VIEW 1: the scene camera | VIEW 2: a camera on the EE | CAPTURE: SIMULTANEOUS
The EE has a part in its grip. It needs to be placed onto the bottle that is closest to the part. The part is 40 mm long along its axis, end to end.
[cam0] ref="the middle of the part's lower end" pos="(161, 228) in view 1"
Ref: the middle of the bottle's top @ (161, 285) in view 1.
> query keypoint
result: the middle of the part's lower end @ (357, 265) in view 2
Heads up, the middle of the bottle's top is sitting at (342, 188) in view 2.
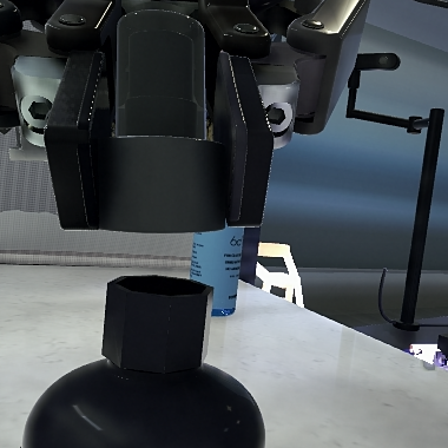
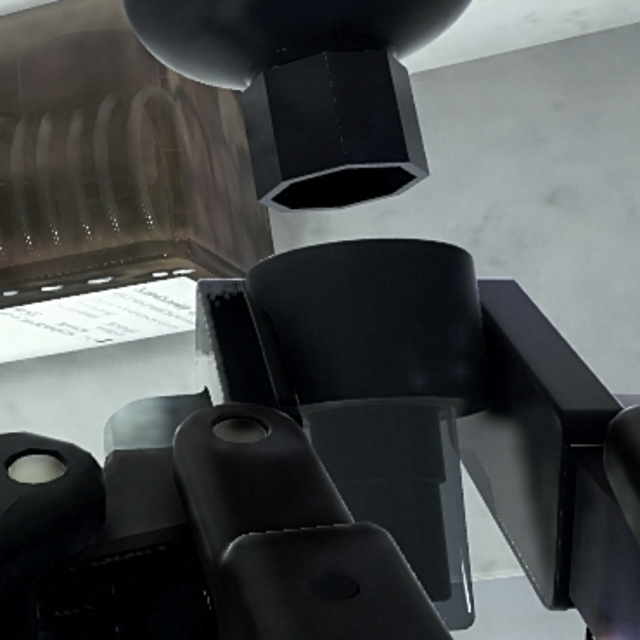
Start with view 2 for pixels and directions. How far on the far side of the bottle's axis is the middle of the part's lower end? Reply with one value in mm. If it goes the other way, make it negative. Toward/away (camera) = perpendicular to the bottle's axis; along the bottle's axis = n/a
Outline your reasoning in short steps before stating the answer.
View 2: leading end at (357, 265), bottle at (342, 188)
View 1: leading end at (161, 228), bottle at (161, 285)
Let g be the gap along the axis, d the offset away from view 2's camera, and s the offset to the right in view 2
s ≈ 0.1 mm
In view 2 it looks 9.2 mm out along the axis: 0.97 g + 0.25 d = 9.2
In view 1 it looks 11.3 mm out along the axis: 0.98 g - 0.2 d + 0.05 s = 11.3
Solving: g = 10.6 mm, d = -4.4 mm
Final answer: -4.4

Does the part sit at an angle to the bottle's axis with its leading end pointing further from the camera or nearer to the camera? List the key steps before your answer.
If it were straight, the part would be seen about 79° from end-on
It's seen about 76° from end-on
Its tail end leans 79 - 76 = 3° nearer to the camera, so its leading end points further from the camera
Final answer: Further

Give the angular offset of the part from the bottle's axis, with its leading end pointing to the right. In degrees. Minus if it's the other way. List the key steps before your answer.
Leading end at (357, 265)
20 mm back along its center line: (375, 439)
If it were straight, that would be at (390, 439)
The difference has a component of 14.6 px to the left
At about 9.14 px/mm, that's 14.6 / 9.14 = 1.6 mm
Its tail end leans asin(1.6 / 20) = 5° that way, so its leading end points to the right
Final answer: 5
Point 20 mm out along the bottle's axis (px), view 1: (171, 183)
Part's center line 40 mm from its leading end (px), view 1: (161, 24)
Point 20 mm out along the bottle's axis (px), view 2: (373, 350)
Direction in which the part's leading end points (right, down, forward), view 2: [-0.02, -0.94, 0.34]
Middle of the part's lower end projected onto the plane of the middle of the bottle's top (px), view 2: (340, 179)
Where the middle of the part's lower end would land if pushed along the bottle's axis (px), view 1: (156, 280)

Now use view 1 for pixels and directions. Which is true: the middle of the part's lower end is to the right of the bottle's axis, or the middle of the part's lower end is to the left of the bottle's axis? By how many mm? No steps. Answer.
Left, 1.1 mm

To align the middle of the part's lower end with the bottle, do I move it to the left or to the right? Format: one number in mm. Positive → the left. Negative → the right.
-1.1
